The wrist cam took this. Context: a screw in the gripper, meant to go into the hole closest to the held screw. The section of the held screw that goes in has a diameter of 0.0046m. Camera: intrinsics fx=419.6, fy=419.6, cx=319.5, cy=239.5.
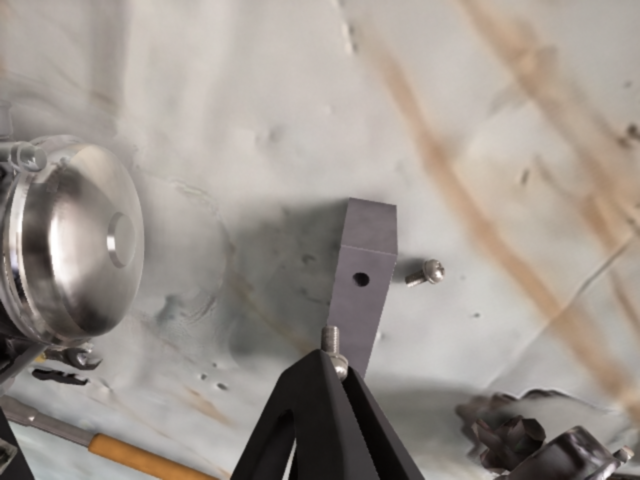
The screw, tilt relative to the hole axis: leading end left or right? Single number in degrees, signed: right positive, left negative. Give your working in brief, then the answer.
Leading end at [330, 330]
10 mm back along its center line: [329, 362]
If it were straight, that would be at [325, 359]
The difference has a component of 4.5 px right
At about 4.11 px/mm, that's 4.5 / 4.11 = 1.1 mm
Its back end leans asin(1.1 / 10) = 6° that way, so its leading end points left
=> -6
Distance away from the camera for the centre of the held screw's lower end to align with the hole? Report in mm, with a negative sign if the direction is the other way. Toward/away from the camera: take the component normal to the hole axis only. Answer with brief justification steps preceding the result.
Leading end at [330, 330], hole at [360, 279]
Gap along the axis ≈ 20.5 mm
Pushed straight in, it lands at [338, 282]
Its miss has a component of 5.8 px away from the camera
Scale that way ≈ 2.63 px/mm
Offset = 5.8 / 2.63 = 2.2 mm
=> -2.2
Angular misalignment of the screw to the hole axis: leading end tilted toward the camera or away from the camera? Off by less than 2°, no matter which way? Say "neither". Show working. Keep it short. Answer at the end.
If it were straight, the screw would be seen about 44° from end-on
It's seen about 51° from end-on
Its back end leans 51 - 44 = 7° away from the camera, so its leading end points toward the camera
=> Toward
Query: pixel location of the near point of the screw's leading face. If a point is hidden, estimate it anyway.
[331, 324]
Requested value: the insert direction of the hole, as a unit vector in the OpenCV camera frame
[0.14, -0.53, 0.84]
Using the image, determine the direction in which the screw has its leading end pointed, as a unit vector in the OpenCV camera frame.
[0.04, -0.63, 0.77]
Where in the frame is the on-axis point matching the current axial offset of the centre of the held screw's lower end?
[356, 327]
